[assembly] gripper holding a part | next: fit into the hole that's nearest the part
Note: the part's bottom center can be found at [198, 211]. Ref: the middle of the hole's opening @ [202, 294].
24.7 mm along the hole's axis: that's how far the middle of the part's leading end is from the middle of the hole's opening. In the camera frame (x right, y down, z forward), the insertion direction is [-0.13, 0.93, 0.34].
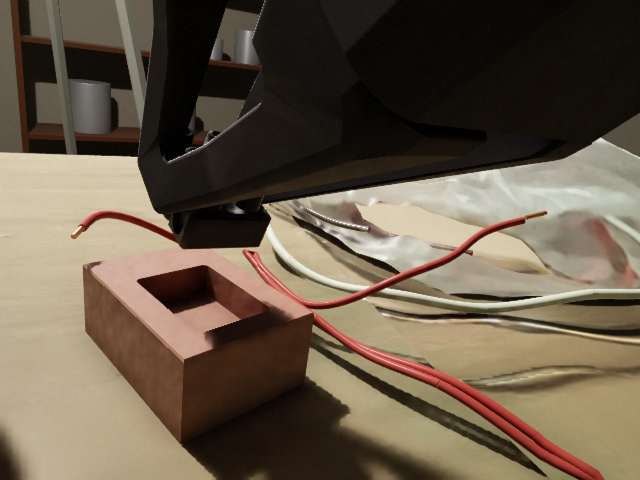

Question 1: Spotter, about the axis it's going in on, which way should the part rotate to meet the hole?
Counterclockwise

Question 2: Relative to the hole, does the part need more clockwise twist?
No.

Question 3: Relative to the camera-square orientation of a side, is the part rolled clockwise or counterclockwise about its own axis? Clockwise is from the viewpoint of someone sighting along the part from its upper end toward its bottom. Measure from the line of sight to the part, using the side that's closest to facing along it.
counterclockwise

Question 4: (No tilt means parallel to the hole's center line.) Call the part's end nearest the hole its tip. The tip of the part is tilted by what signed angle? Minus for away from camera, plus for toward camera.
-14°

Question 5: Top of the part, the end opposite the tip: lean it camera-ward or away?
Away

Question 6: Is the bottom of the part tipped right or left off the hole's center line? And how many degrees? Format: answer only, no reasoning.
13 degrees left

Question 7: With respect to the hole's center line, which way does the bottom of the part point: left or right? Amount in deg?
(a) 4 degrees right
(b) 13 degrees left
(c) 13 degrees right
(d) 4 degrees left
b

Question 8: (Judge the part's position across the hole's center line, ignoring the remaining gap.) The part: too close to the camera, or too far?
Too close

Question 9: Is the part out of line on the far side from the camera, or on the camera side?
On the camera side, 3 mm.

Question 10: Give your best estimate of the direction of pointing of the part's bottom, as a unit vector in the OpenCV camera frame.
[-0.39, 0.78, 0.49]

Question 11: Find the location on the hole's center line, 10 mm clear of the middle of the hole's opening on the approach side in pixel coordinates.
[203, 261]

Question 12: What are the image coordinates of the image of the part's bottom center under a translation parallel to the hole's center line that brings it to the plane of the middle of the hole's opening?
[194, 298]

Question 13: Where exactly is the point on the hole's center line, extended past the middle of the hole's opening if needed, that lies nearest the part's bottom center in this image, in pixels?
[206, 209]
